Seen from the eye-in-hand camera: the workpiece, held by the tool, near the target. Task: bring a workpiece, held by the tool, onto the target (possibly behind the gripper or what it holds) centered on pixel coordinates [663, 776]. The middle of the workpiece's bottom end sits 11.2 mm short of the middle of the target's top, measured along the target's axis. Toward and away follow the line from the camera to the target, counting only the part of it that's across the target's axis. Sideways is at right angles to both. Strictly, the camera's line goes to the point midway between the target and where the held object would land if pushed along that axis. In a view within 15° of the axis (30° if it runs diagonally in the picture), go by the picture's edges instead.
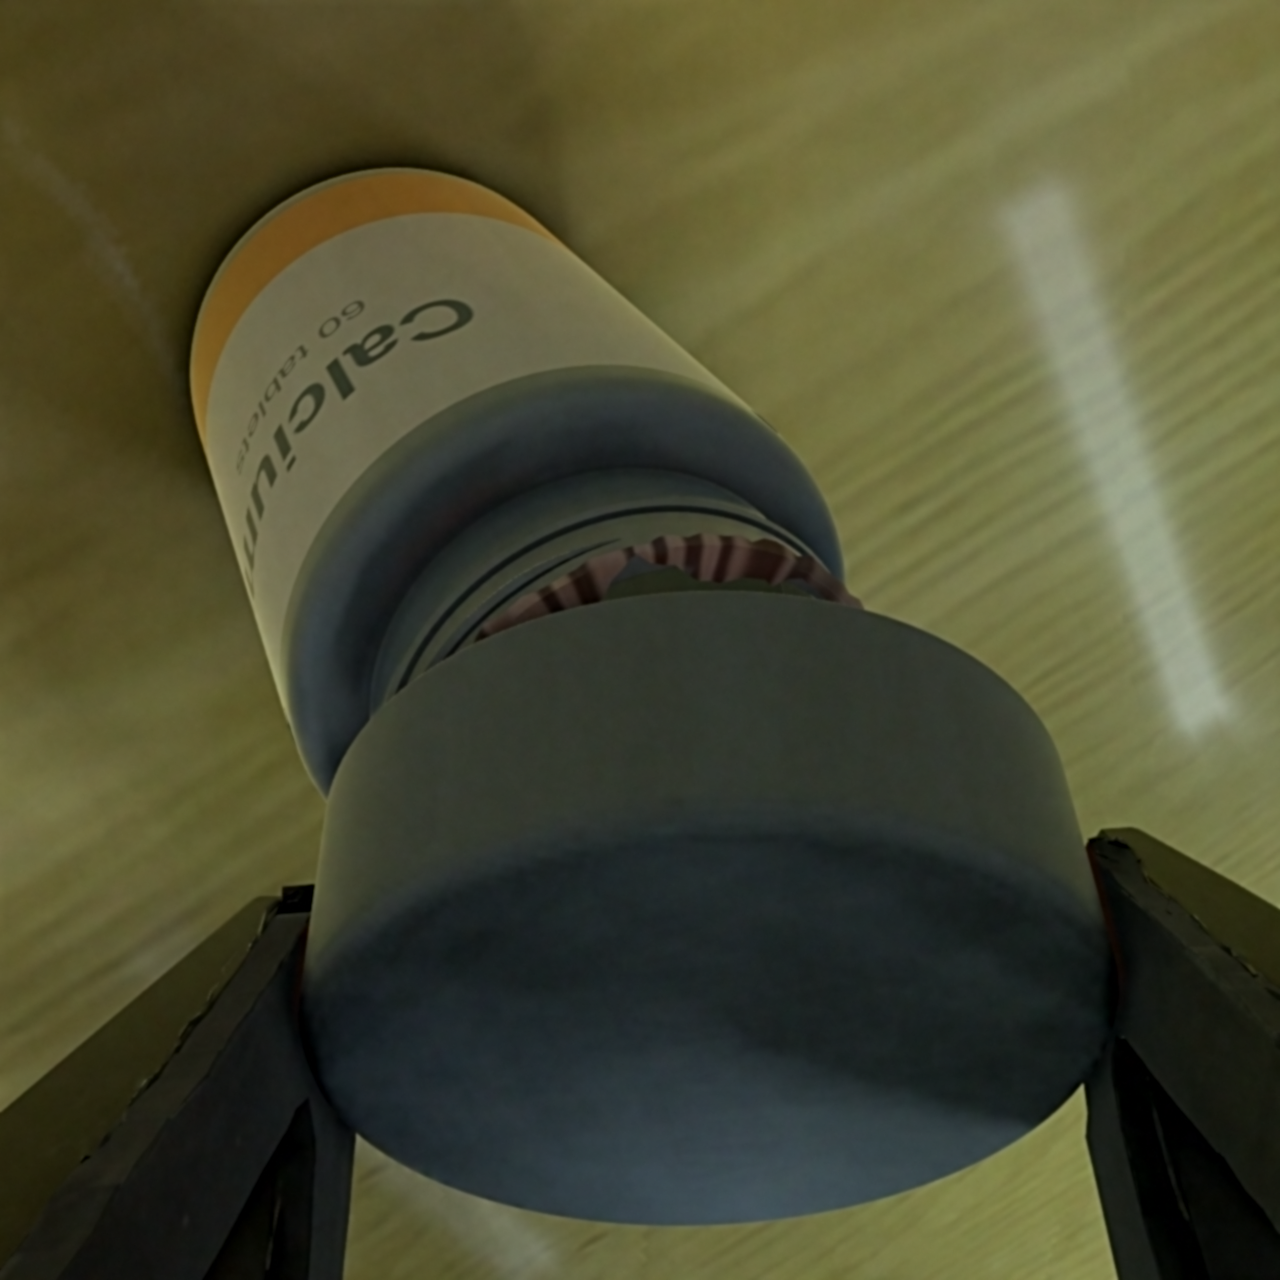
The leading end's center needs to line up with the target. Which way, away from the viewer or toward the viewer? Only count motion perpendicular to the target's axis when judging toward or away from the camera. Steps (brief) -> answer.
Leading end at (695, 851), target at (663, 776)
Gap along the axis ≈ 11.2 mm
Pushed straight on, it lands at (638, 761)
Its miss has a component of 26.1 px toward the viewer
Scale that way ≈ 9.88 px/mm
Offset = 26.1 / 9.88 = 2.6 mm
Answer: away
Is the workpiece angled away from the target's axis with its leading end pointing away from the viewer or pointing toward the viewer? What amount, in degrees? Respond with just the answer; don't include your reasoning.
5° toward
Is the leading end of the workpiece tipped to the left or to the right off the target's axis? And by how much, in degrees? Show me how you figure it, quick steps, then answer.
Leading end at (695, 851)
10 mm back along its center line: (703, 977)
If it were straight, that would be at (755, 946)
The difference has a component of 61.7 px to the left
At about 15.6 px/mm, that's 61.7 / 15.6 = 4.0 mm
Its tail end leans asin(4.0 / 10) = 24° that way, so its leading end points to the right
Answer: 24° right
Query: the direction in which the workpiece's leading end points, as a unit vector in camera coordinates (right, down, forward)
[-0.02, -0.71, 0.70]
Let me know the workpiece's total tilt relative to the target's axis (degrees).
24
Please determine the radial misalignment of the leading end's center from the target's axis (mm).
2.8
